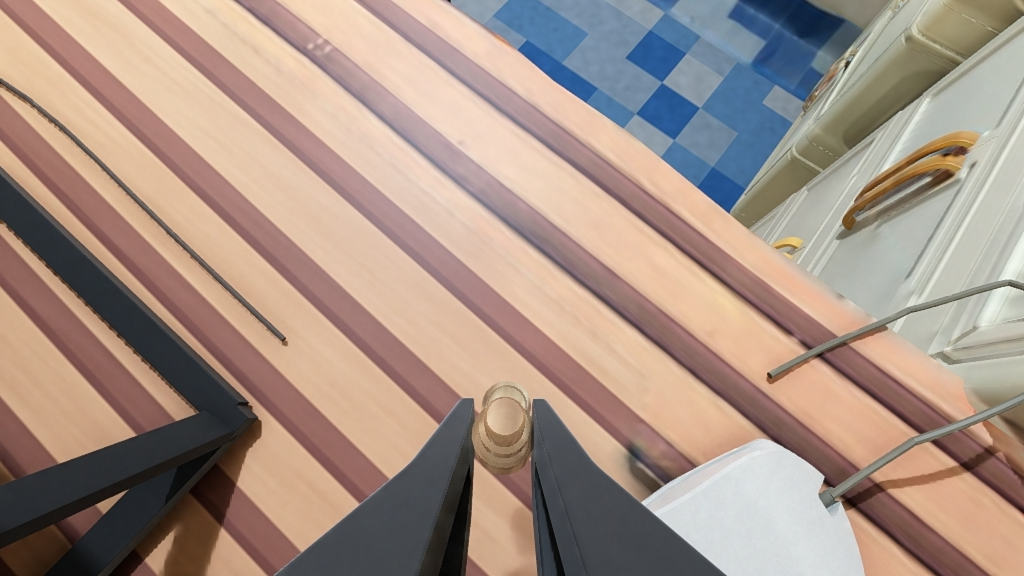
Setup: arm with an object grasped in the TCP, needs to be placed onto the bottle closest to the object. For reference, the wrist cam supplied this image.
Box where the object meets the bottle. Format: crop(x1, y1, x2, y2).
crop(420, 330, 620, 530)
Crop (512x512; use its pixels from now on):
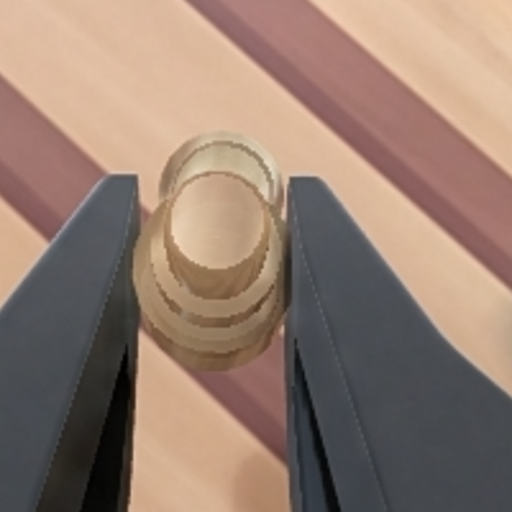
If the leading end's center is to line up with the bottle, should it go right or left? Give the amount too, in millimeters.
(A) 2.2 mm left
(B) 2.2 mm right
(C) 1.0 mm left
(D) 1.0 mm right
D
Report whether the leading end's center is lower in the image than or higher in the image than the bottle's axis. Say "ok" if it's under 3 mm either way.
Lower
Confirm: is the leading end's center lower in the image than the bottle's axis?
Yes
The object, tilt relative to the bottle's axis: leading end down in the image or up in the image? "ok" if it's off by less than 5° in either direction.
Down
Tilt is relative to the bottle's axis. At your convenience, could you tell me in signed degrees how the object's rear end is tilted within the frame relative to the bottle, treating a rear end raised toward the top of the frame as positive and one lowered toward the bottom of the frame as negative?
+13°
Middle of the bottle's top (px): (223, 193)
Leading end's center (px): (214, 292)
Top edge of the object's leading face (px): (214, 216)
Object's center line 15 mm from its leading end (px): (215, 260)
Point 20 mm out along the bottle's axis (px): (227, 190)
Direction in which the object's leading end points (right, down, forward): [-0.02, 0.47, 0.88]
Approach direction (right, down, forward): [-0.03, 0.25, 0.97]
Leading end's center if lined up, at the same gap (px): (225, 192)
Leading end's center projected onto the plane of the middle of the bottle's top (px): (213, 287)
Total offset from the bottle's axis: 9.1 mm
